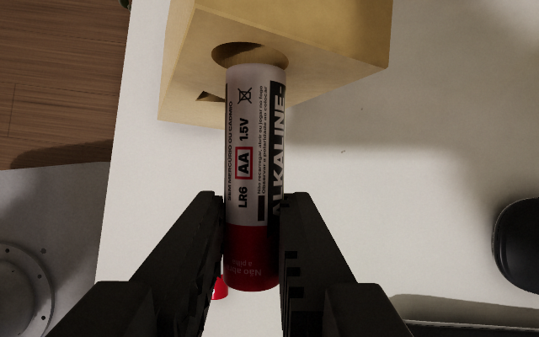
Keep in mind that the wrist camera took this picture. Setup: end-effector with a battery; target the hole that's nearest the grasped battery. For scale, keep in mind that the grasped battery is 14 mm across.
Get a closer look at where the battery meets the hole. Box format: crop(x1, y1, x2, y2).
crop(60, 37, 360, 337)
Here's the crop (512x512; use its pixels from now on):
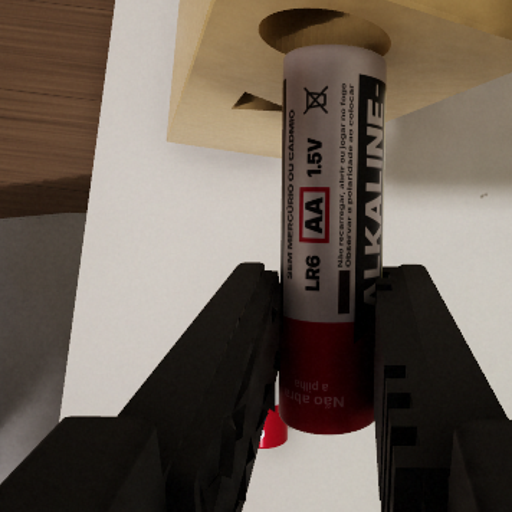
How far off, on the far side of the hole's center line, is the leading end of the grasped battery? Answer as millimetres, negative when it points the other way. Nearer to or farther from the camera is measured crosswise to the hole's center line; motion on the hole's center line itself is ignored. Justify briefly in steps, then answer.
Leading end at (335, 58), hole at (325, 40)
Gap along the axis ≈ 2.4 mm
Pushed straight in, it lands at (336, 41)
Its miss has a component of 0.6 px toward the camera
Scale that way ≈ 2.99 px/mm
Offset = 0.6 / 2.99 = 0.2 mm
Answer: -0.2
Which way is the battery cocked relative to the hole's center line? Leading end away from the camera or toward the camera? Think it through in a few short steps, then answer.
If it were straight, the battery would be seen about 69° from end-on
It's seen about 73° from end-on
Its rear end leans 73 - 69 = 4° away from the camera, so its leading end points toward the camera
Answer: Toward
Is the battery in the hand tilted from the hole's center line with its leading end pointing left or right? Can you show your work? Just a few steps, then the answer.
Leading end at (335, 58)
50 mm back along its center line: (329, 420)
If it were straight, that would be at (304, 428)
The difference has a component of 25.2 px right
At about 7.33 px/mm, that's 25.2 / 7.33 = 3.4 mm
Its rear end leans asin(3.4 / 50) = 4° that way, so its leading end points left
Answer: Left
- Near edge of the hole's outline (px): (327, 9)
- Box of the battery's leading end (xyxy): [283, 40, 386, 73]
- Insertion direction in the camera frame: [0.08, -1.00, 0.03]
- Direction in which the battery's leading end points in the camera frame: [0.02, -1.00, -0.03]
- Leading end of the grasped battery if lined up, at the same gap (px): (323, 57)
